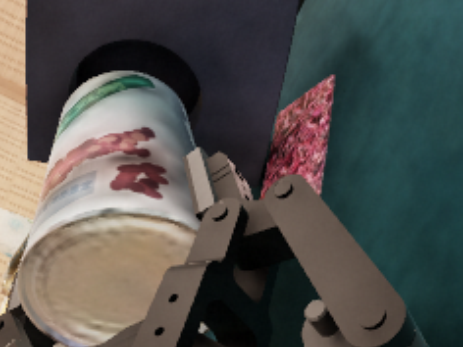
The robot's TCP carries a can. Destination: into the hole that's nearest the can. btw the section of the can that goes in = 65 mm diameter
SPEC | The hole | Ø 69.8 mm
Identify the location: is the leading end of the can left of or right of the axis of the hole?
Left

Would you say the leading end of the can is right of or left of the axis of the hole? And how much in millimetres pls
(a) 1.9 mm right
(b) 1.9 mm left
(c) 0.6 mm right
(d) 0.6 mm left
b

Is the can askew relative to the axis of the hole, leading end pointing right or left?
Left

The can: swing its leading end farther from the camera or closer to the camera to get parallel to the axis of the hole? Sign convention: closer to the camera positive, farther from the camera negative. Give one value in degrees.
+6

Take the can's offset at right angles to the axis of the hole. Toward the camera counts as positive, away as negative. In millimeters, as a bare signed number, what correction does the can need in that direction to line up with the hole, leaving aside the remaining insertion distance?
10.3

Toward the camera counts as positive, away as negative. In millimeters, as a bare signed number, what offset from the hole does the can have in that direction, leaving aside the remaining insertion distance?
-10.3
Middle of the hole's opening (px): (134, 102)
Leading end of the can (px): (124, 131)
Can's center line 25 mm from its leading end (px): (124, 155)
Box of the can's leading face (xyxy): [60, 71, 188, 185]
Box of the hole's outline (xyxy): [68, 39, 201, 157]
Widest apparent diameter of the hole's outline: 134 px
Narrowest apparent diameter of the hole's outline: 117 px
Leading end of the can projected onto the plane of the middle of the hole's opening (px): (127, 118)
